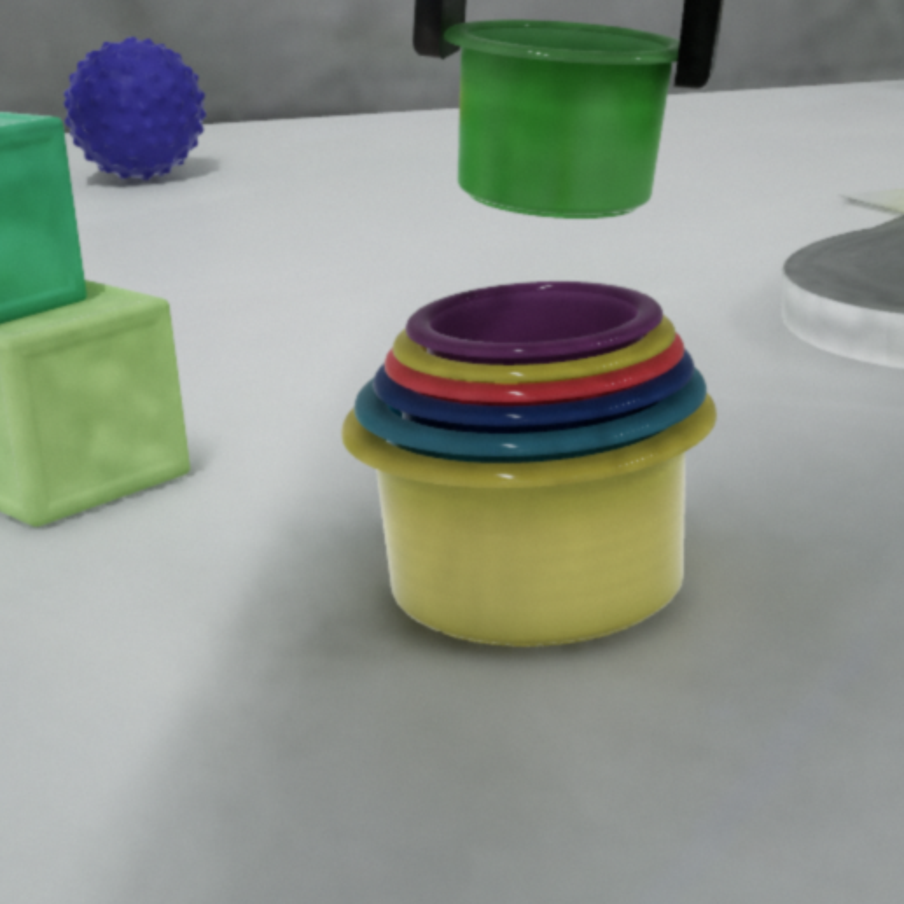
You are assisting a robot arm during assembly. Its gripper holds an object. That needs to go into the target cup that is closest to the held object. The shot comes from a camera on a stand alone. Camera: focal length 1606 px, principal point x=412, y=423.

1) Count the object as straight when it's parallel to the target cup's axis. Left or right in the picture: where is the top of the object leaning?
Right

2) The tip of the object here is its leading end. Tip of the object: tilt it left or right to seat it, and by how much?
Right by 8°

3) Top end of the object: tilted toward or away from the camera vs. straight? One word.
toward

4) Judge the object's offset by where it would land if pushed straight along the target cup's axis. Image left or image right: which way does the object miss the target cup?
Image right

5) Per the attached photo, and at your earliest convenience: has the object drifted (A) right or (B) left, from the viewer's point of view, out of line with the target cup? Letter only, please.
A

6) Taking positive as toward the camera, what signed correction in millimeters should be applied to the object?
+7.6 mm

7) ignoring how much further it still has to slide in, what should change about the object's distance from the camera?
make it closer

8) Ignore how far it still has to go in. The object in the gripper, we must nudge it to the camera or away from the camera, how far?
To the camera, 7.6 mm.
